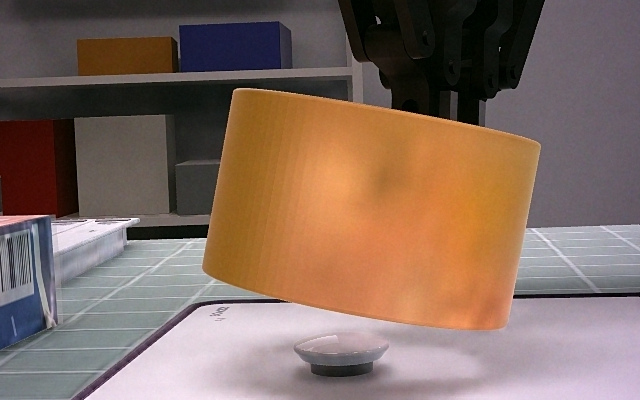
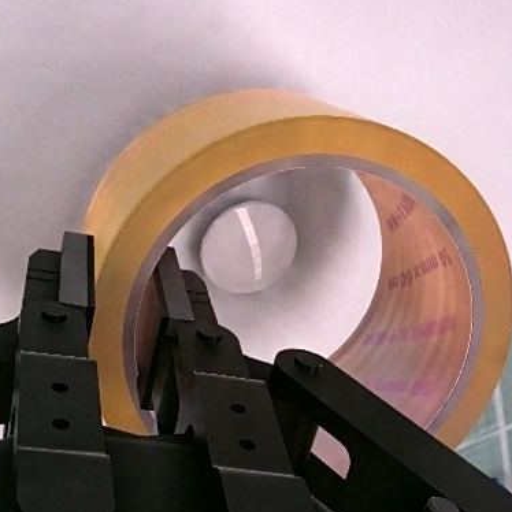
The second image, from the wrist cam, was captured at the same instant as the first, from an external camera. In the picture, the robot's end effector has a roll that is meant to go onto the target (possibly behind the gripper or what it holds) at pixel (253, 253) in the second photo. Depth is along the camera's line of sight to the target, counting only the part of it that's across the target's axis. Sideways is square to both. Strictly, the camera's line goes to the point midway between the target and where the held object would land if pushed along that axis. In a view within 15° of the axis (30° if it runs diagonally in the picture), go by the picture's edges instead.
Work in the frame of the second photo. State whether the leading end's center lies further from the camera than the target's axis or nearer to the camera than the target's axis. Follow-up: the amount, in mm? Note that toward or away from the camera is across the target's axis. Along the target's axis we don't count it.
Nearer, 5 mm
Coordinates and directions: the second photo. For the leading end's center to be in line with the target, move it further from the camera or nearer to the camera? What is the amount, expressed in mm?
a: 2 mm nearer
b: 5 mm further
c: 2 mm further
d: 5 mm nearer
b
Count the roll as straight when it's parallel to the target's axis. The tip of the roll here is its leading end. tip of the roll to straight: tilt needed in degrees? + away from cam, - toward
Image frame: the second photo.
-13°
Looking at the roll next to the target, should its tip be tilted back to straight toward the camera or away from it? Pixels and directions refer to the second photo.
Its tip should be tilted back toward the camera.
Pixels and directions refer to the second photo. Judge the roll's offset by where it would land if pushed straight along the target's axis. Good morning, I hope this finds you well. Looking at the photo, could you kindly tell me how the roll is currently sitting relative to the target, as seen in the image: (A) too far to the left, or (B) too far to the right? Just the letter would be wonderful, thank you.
A
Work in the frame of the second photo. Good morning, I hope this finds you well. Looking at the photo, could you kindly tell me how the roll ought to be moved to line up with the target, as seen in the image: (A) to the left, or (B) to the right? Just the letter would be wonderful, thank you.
B
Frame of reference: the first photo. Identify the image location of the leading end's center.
(353, 296)
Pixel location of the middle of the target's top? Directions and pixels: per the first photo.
(340, 334)
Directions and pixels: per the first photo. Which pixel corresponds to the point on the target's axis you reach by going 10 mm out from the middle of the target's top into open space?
(339, 302)
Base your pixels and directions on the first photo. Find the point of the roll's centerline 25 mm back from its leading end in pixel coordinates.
(368, 216)
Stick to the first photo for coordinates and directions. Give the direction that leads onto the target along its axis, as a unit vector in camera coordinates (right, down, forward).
[0.04, 1.00, 0.08]
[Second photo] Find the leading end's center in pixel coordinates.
(250, 263)
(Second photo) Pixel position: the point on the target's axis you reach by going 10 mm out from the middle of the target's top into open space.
(265, 269)
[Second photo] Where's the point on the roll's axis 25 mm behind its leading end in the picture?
(272, 292)
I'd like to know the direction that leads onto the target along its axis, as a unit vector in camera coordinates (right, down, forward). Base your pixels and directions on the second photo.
[-0.24, -0.46, 0.85]
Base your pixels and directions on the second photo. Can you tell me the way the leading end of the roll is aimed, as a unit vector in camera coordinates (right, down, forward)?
[-0.12, -0.30, 0.95]
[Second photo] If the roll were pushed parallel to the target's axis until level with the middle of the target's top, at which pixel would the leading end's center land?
(237, 246)
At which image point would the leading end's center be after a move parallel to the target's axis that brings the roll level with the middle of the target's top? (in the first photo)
(354, 332)
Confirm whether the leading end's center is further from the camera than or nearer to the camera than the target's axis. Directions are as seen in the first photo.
Further
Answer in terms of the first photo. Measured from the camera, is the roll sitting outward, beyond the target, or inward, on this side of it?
Outward
